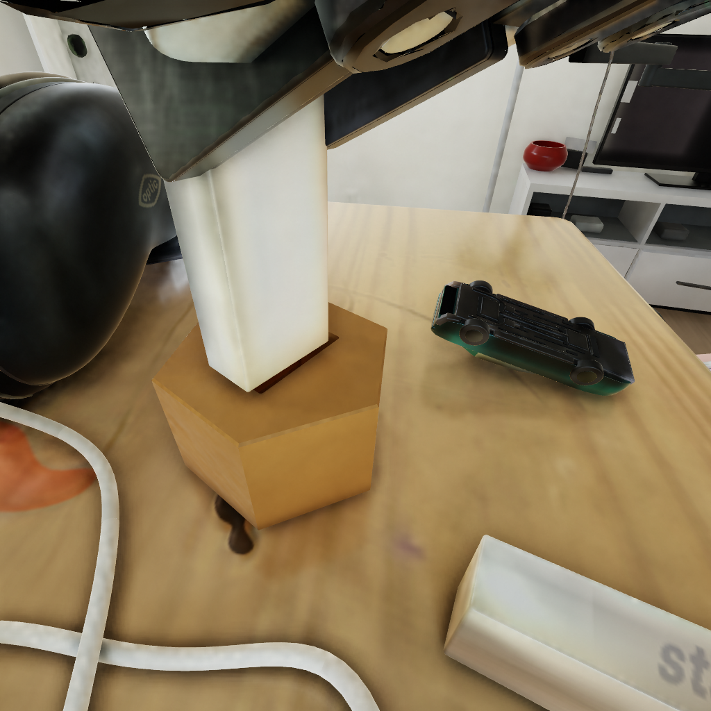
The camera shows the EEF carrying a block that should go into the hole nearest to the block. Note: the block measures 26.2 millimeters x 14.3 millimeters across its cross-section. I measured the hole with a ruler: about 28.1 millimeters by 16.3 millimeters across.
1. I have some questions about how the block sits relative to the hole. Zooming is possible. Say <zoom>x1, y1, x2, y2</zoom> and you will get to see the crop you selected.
<zoom>60, 120, 430, 490</zoom>
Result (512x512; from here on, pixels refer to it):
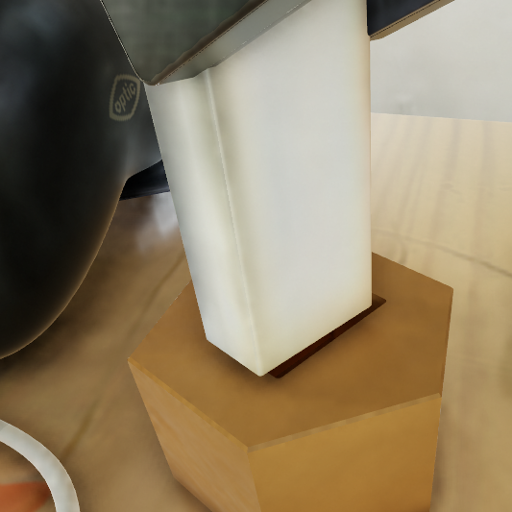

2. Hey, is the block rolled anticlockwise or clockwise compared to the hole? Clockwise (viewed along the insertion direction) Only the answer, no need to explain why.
clockwise

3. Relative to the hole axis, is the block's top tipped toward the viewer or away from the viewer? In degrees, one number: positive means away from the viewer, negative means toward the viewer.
1

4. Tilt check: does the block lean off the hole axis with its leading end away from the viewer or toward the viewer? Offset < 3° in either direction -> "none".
none

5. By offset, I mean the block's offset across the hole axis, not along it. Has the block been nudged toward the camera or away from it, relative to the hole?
Toward it
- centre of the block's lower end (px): (293, 322)
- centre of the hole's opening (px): (306, 318)
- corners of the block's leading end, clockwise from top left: (205, 340), (319, 278), (373, 306), (260, 379)
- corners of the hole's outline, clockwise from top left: (214, 338), (327, 270), (388, 300), (278, 379)
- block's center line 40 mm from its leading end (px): (265, 81)
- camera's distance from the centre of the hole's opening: 10.1 cm
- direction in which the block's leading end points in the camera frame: [-0.04, 0.79, 0.61]
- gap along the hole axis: 2 mm
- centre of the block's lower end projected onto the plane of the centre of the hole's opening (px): (294, 331)
